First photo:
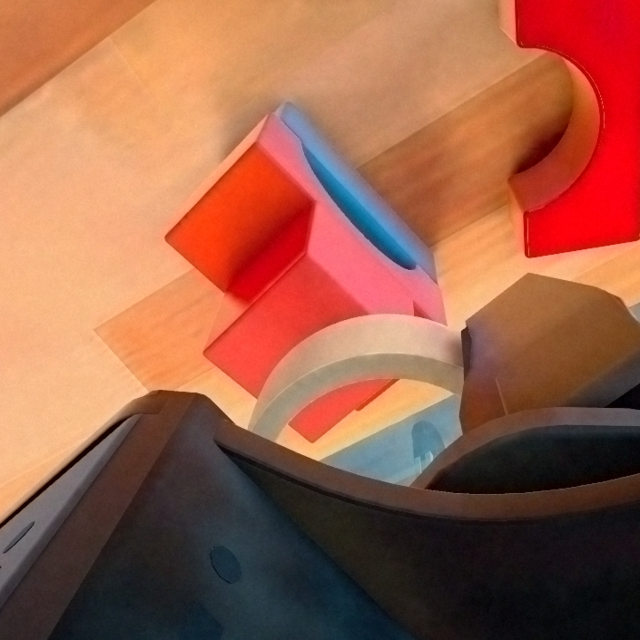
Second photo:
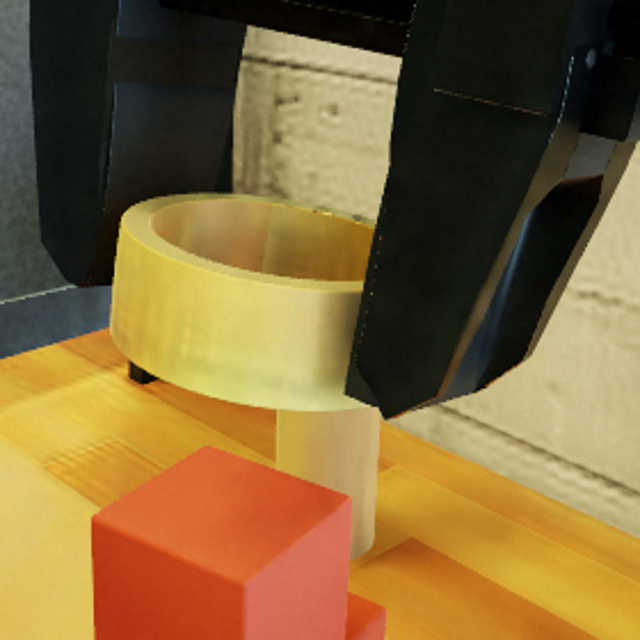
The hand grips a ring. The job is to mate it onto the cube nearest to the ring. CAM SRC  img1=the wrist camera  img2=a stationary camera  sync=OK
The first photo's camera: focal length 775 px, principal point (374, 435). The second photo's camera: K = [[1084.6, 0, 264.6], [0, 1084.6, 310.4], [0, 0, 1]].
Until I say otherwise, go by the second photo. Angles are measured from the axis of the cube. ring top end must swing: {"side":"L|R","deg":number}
{"side":"L","deg":8}
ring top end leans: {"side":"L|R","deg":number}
{"side":"R","deg":8}
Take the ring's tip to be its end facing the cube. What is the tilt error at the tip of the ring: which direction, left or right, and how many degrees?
Left, 8°
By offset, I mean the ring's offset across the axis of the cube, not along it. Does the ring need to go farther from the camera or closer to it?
Farther from the camera, by 13.2 mm.
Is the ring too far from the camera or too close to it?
Too close to the camera, by 13.2 mm.
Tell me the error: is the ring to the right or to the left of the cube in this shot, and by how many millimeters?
To the right, 5.8 millimeters
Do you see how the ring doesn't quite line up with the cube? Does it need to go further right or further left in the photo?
It needs to go further left.
